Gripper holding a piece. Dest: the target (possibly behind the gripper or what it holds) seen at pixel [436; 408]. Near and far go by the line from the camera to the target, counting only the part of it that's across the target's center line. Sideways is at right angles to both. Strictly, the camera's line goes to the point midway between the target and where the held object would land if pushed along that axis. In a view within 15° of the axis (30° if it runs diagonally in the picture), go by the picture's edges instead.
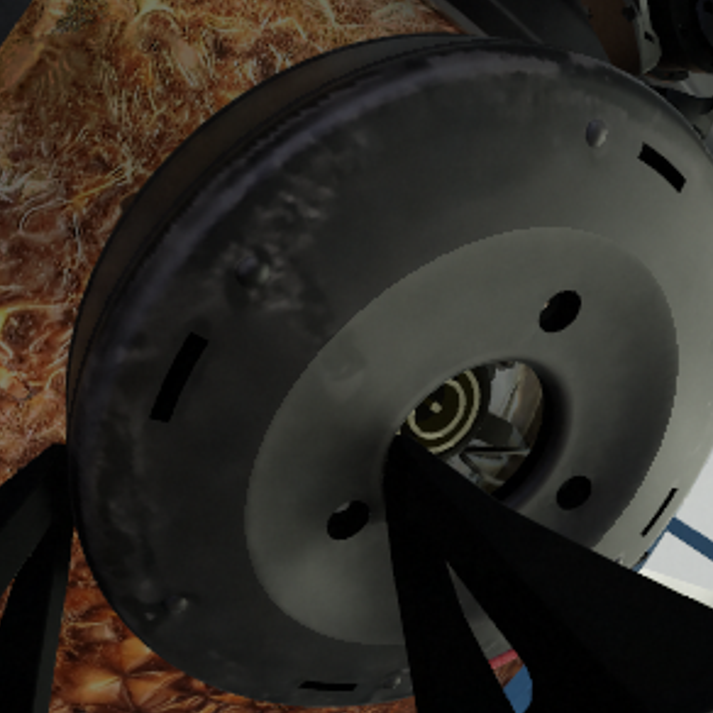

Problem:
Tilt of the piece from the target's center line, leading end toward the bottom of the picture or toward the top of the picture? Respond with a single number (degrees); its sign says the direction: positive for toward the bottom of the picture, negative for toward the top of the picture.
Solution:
-8
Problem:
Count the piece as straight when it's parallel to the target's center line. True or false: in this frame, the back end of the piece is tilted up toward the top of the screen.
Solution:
False
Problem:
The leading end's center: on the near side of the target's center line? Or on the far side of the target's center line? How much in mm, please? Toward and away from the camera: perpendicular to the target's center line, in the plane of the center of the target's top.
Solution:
Near side, 14.2 mm
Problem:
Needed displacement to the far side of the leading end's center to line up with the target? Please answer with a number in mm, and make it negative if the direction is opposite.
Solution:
14.2
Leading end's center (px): (428, 398)
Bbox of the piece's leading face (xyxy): [66, 32, 675, 631]
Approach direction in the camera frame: [-0.21, -0.14, 0.97]
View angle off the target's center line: 38°
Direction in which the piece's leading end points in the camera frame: [-0.17, -0.28, 0.95]
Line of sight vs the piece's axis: 41°
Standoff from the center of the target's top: 13.4 mm
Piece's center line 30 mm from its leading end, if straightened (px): (505, 455)
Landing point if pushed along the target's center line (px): (401, 378)
